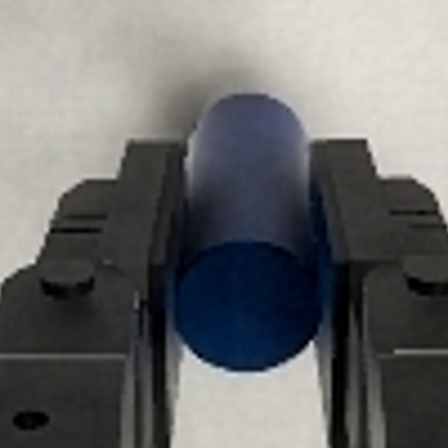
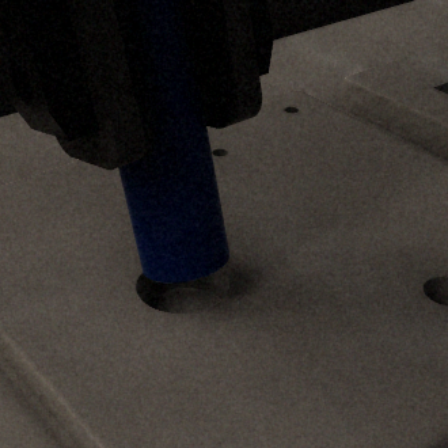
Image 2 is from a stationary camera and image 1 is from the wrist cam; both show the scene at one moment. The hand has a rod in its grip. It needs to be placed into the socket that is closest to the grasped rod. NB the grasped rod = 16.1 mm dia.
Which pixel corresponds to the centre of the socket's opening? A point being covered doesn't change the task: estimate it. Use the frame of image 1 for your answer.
[248, 153]

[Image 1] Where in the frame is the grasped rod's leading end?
[249, 145]

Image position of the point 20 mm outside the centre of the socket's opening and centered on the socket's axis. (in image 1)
[244, 172]

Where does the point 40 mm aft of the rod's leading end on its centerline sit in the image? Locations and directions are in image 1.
[247, 271]

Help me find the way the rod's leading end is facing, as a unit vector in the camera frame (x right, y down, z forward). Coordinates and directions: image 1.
[0.02, -0.21, 0.98]

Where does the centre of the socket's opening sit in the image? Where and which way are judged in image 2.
[183, 283]

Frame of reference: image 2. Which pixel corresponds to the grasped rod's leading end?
[186, 264]

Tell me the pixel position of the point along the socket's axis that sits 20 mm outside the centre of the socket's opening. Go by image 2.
[179, 191]

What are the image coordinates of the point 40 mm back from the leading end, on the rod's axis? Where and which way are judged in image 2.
[140, 41]

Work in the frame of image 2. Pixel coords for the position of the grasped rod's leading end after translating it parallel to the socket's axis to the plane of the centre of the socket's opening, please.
[187, 288]

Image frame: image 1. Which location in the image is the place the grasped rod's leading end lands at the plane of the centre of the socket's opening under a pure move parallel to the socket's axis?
[250, 141]

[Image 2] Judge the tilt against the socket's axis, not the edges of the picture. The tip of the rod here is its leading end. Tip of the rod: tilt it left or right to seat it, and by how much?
Left by 8.6°

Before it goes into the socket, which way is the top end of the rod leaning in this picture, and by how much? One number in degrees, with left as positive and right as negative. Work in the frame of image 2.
8.6°

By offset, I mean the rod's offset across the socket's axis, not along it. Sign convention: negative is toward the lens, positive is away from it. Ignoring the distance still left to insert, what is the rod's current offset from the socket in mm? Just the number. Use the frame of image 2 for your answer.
-2

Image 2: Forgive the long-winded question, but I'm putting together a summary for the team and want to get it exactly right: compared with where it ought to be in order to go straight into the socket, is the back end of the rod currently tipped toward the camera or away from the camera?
Away

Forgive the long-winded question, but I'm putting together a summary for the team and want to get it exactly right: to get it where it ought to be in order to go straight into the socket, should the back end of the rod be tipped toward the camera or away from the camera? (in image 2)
Toward
